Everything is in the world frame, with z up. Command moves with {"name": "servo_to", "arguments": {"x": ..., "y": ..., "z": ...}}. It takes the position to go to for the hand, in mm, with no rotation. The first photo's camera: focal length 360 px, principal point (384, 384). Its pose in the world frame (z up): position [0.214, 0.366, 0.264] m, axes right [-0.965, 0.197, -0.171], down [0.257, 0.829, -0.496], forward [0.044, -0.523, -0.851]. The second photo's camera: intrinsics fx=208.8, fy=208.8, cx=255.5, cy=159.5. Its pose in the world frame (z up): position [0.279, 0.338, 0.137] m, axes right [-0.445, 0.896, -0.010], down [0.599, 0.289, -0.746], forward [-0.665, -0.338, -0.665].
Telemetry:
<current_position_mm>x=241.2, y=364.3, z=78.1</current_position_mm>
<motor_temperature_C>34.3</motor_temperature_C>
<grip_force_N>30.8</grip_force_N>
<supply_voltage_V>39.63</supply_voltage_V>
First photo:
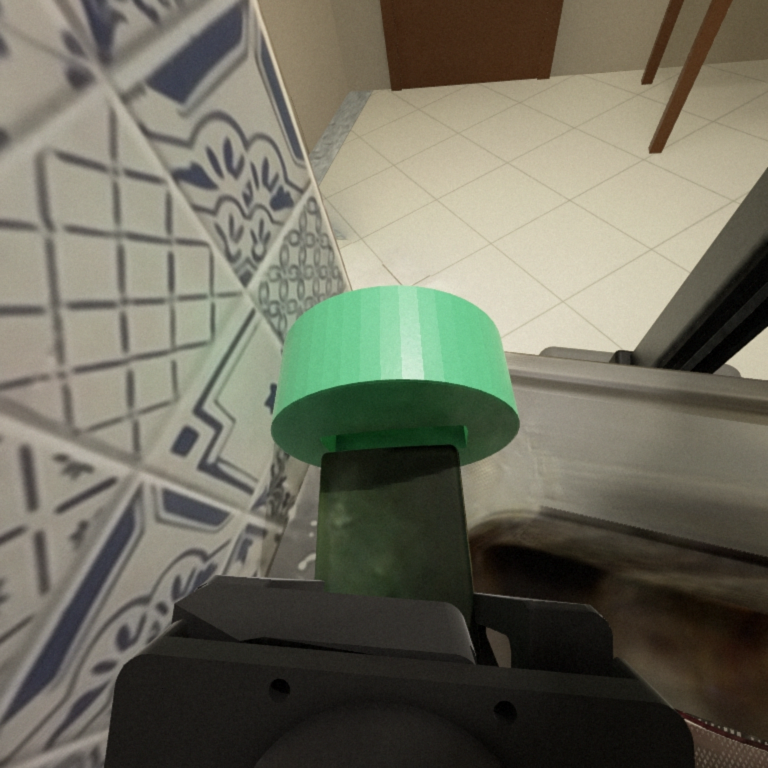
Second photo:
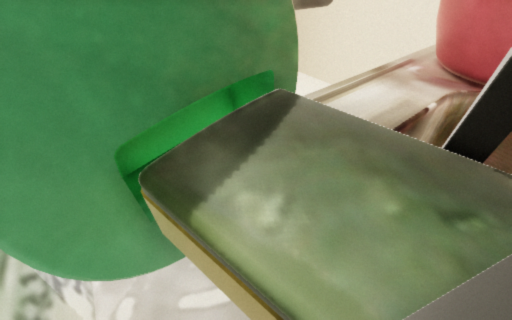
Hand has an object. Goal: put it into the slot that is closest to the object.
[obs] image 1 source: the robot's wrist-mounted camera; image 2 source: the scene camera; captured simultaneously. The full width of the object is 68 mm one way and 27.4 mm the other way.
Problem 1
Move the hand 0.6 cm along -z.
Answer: {"name": "servo_to", "arguments": {"x": 241.2, "y": 364.3, "z": 72.1}}
